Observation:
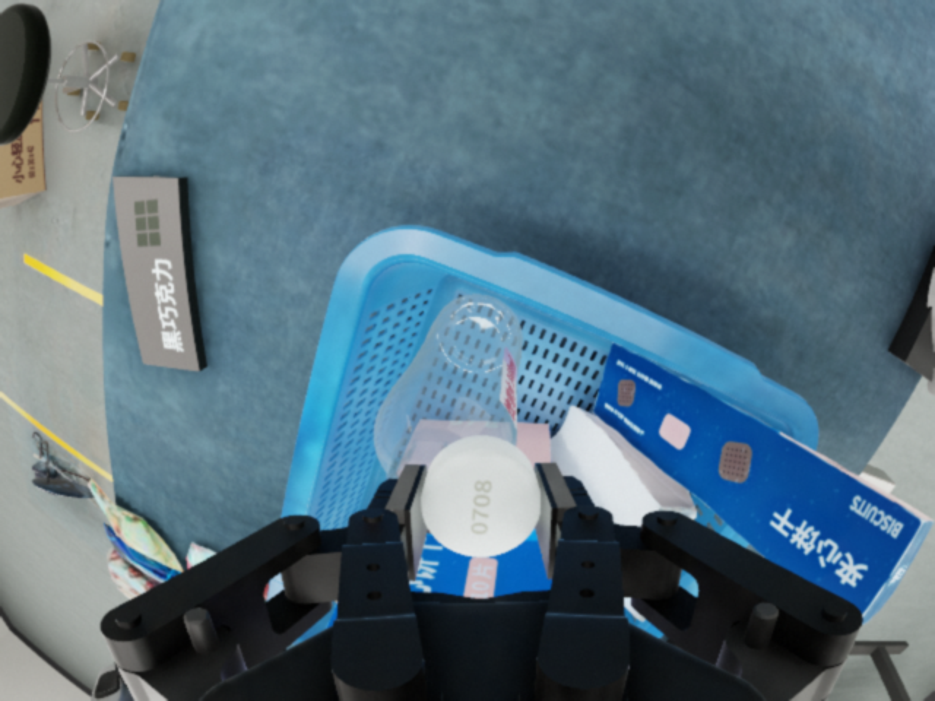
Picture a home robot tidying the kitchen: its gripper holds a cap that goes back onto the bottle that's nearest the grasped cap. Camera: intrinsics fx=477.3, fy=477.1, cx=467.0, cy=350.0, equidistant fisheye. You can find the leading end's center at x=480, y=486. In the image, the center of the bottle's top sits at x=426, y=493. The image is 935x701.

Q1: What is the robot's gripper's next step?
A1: Swing the cap's rear end 3° left and 15° farther from the camera, pivoting on its leading end. Move the cap 17 mm left and 13 mm farther from the camera. Then slide it straight on.
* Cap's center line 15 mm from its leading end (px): x=481, y=505
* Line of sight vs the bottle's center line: 40°
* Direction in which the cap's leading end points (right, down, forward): [0.02, -0.12, 0.99]
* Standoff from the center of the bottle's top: 5 mm
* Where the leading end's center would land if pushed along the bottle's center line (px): x=482, y=477
